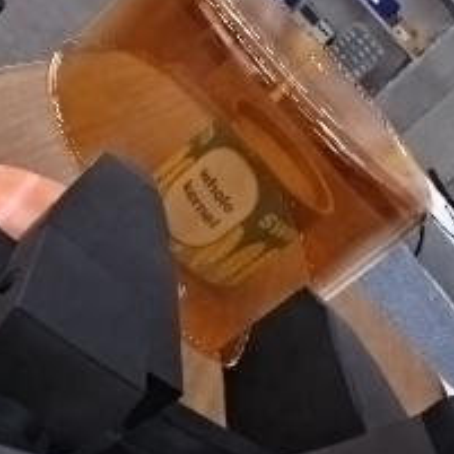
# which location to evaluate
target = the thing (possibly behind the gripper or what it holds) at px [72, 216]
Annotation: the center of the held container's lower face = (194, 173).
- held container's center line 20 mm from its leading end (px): (256, 118)
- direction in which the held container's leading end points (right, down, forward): [-0.70, 0.66, 0.28]
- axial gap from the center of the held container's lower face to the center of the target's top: 34.8 mm
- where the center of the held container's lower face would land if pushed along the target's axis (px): (98, 255)
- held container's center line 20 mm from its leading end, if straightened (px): (257, 118)

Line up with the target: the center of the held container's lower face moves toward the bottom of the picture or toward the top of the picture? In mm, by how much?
11.9 mm up

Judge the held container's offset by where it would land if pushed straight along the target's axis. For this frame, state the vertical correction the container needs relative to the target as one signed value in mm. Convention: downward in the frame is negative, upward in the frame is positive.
+11.9 mm

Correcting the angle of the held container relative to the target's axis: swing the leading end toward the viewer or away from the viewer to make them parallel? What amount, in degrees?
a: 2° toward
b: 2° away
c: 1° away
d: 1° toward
a

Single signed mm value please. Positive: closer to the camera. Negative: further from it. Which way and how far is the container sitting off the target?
3.0

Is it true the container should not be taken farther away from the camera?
No
